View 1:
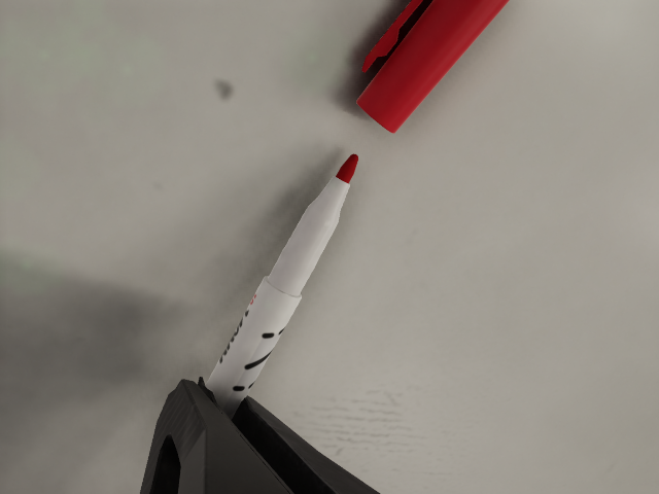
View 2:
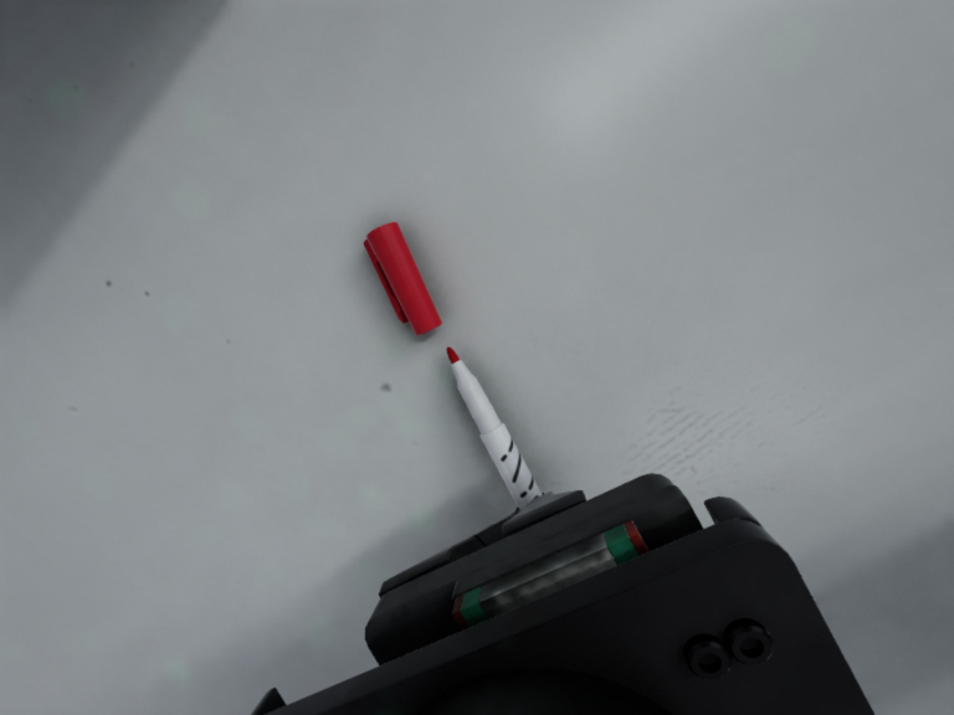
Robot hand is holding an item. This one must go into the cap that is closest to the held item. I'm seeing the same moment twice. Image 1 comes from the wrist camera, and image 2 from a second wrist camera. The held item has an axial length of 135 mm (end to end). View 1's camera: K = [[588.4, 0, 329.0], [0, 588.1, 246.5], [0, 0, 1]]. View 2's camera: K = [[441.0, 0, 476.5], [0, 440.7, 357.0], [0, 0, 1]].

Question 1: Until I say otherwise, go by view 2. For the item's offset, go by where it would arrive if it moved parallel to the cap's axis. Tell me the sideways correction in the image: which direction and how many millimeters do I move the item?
Left, 3 mm
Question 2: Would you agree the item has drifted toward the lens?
No
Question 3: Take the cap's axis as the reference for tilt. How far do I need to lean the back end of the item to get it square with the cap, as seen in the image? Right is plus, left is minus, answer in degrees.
-2.7°
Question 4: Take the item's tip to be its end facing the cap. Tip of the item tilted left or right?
Left
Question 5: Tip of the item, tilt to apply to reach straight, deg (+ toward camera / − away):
12.9°
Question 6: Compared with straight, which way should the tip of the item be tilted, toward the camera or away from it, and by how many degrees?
Toward the camera, 12.9°
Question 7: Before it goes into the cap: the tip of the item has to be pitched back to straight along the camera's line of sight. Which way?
Toward the lens
